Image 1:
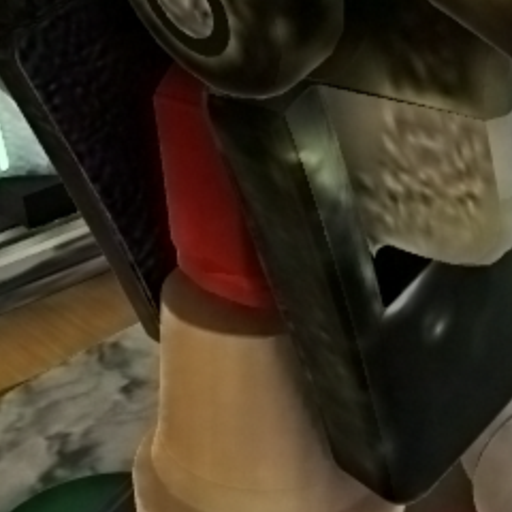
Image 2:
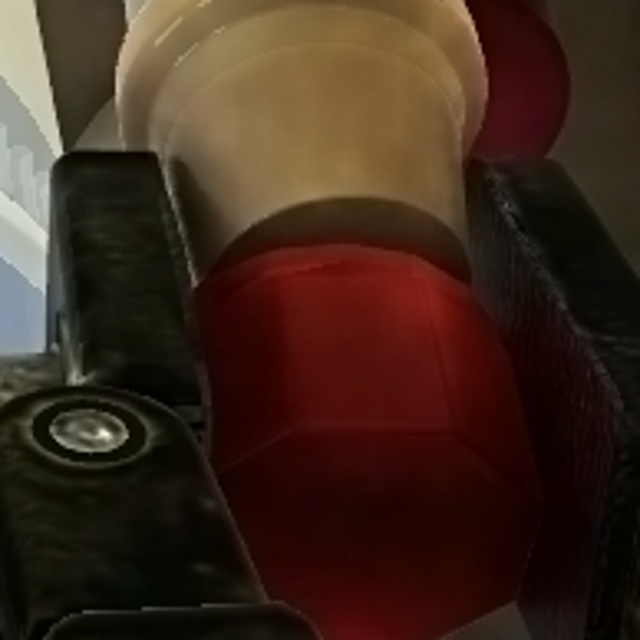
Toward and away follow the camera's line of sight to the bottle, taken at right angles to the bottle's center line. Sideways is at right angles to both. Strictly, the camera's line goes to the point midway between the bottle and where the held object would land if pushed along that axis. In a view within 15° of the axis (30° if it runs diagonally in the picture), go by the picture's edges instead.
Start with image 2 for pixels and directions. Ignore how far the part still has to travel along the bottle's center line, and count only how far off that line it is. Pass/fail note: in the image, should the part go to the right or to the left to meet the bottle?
To the right
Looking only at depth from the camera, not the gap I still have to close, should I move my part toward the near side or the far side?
Toward the near side.
